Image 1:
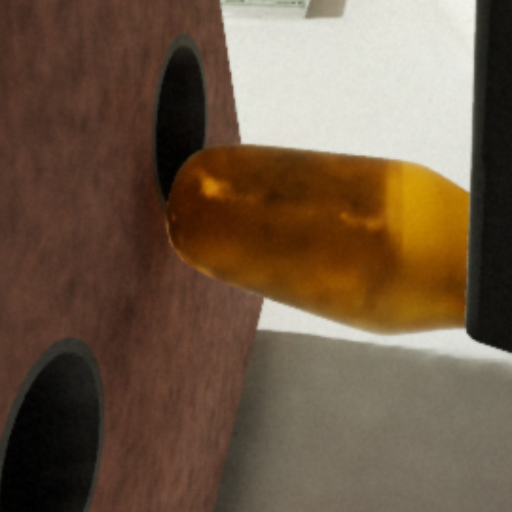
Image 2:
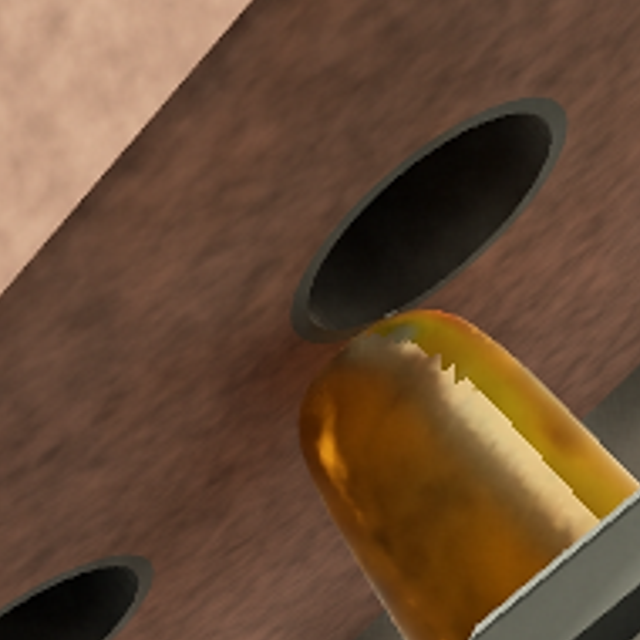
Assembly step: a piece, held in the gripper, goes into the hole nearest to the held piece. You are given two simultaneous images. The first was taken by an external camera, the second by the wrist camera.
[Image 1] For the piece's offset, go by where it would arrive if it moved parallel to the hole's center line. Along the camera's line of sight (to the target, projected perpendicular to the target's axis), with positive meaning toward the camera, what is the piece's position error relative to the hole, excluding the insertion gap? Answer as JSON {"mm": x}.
{"mm": 8.1}
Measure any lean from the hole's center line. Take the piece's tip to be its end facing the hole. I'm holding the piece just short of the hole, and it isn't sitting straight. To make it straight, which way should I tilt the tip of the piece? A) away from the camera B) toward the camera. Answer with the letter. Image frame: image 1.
A
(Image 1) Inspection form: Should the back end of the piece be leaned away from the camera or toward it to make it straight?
The back end should be leaned 3.4° toward the camera.
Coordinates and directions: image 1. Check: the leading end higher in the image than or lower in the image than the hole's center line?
Lower
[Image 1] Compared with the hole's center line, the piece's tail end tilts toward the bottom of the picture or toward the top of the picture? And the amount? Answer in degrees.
8.2° down
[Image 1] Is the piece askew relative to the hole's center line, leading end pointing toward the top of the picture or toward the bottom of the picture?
Up
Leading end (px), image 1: (173, 198)
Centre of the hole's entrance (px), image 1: (182, 129)
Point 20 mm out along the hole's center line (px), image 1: (309, 138)
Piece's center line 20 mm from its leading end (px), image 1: (305, 228)
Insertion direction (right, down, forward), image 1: [-0.99, -0.09, 0.14]
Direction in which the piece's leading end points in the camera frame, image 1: [-0.97, -0.22, 0.06]
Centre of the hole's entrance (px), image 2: (430, 225)
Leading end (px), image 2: (351, 347)
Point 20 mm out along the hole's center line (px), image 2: (579, 403)
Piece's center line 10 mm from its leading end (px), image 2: (423, 436)
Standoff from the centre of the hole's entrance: 0.0017 m
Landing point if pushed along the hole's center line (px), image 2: (340, 332)
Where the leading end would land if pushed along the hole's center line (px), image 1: (162, 197)
